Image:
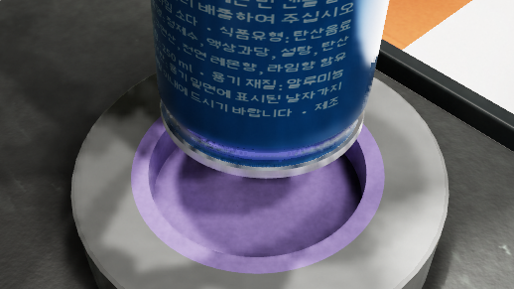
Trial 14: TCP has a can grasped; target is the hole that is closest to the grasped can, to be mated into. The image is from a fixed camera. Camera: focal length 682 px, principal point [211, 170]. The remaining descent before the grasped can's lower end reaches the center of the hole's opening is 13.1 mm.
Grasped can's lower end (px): [261, 107]
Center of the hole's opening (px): [256, 165]
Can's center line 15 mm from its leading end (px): [264, 59]
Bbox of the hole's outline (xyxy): [148, 91, 366, 256]
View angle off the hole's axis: 41.0°
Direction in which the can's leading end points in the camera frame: [0.01, 0.70, 0.71]
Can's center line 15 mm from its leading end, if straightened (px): [261, 62]
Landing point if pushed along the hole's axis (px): [261, 142]
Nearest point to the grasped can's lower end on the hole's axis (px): [255, 131]
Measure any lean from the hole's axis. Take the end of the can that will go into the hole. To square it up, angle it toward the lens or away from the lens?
Away from the lens
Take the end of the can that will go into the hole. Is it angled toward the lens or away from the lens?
Toward the lens
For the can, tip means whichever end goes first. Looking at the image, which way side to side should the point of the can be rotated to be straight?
Right
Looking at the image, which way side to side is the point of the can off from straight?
Left
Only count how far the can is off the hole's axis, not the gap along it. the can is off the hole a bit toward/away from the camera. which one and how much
away, 9 mm
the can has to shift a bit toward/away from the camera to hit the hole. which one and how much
toward, 9 mm
